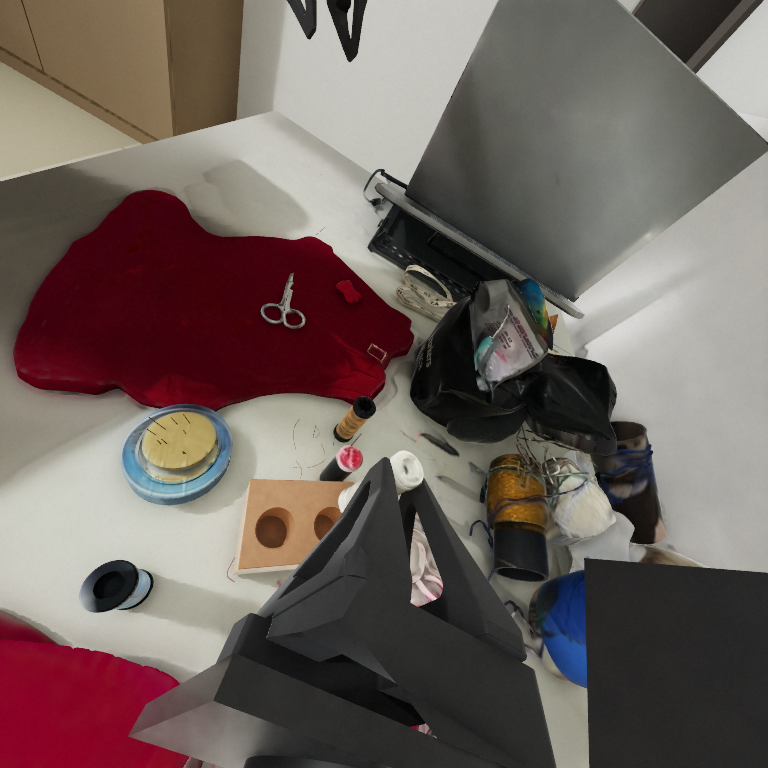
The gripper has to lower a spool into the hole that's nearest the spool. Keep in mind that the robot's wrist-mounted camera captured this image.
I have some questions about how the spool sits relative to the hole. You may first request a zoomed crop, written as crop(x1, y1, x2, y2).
crop(260, 450, 400, 590)
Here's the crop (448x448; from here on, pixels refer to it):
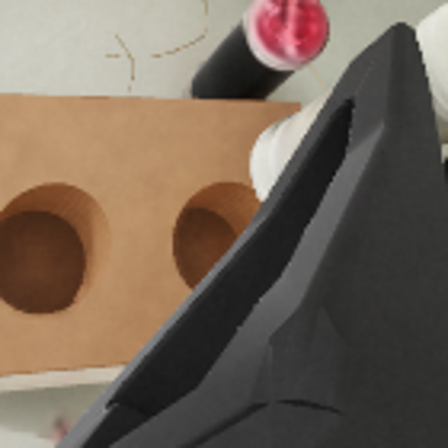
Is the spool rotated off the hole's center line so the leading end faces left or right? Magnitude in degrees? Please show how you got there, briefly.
Leading end at (293, 173)
30 mm back along its center line: (381, 117)
If it were straight, that would be at (355, 131)
The difference has a component of 27.9 px right
At about 5.34 px/mm, that's 27.9 / 5.34 = 5.2 mm
Its rear end leans asin(5.2 / 30) = 10° that way, so its leading end points left
Answer: 10° left
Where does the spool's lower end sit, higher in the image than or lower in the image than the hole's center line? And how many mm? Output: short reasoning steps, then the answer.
Leading end at (293, 173), hole at (227, 240)
Gap along the axis ≈ 25.2 mm
Pushed straight in, it lands at (251, 201)
Its miss has a component of 40.9 px toward the top of the picture
Scale that way ≈ 5.16 px/mm
Offset = 40.9 / 5.16 = 7.9 mm
Answer: 7.9 mm higher
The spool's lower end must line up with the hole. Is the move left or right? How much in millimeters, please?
4.3 mm left
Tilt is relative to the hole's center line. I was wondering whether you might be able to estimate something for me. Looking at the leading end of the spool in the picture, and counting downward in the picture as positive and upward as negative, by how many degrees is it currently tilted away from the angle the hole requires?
+6°
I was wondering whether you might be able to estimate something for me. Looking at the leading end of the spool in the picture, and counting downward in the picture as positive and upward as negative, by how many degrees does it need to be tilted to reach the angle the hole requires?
-6°
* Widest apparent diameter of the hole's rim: 122 px
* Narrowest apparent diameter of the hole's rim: 107 px
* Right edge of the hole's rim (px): (280, 245)
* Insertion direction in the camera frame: [-0.43, 0.53, 0.73]
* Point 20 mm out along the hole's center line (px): (259, 220)
